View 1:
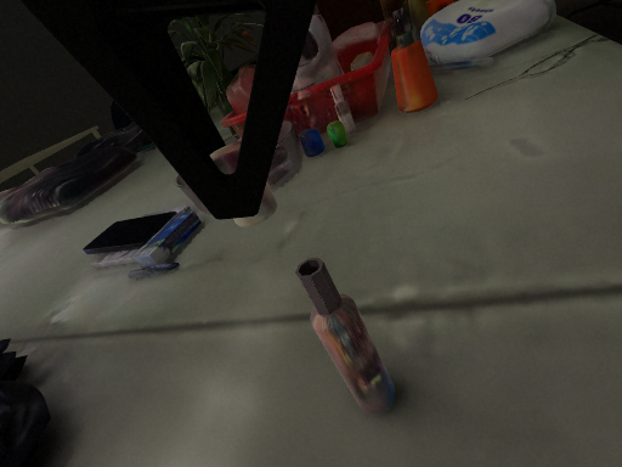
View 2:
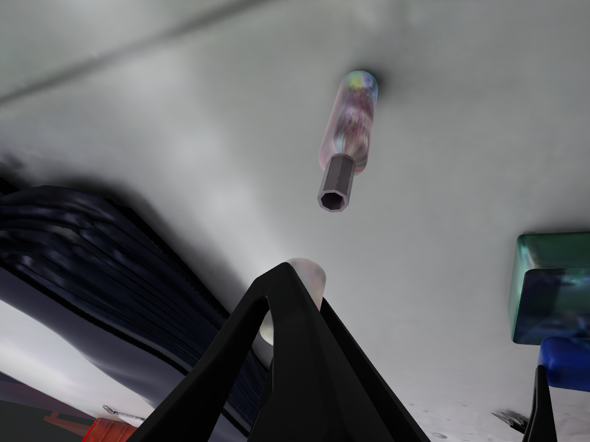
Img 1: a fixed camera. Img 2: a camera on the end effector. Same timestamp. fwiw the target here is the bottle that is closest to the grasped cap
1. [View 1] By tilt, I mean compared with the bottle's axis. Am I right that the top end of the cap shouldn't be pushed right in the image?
Yes

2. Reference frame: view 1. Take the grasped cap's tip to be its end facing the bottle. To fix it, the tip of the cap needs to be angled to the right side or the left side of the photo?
It needs to be angled to the right side.

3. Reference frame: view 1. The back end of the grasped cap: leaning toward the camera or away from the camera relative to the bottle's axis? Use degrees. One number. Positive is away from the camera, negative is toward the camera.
2

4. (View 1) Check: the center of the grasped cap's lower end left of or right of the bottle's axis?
left

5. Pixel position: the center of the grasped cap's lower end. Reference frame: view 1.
(257, 215)

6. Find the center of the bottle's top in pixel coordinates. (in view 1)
(309, 267)

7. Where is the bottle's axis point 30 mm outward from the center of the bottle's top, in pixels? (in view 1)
(278, 209)

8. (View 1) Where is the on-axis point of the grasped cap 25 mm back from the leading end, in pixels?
(226, 152)

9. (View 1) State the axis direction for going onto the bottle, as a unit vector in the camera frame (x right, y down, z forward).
[0.38, 0.77, 0.51]

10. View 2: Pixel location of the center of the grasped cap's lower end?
(303, 272)

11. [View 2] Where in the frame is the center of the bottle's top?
(332, 201)

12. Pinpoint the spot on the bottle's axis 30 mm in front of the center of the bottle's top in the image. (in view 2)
(319, 260)

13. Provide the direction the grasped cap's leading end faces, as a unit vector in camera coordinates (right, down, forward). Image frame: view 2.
[0.23, -0.67, 0.71]

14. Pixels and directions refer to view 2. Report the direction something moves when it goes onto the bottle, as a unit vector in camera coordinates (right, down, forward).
[0.23, -0.71, 0.67]

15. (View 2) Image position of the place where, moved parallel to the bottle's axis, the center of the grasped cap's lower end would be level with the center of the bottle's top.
(319, 210)

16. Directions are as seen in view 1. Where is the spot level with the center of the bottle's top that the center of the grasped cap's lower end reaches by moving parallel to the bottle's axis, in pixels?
(292, 276)
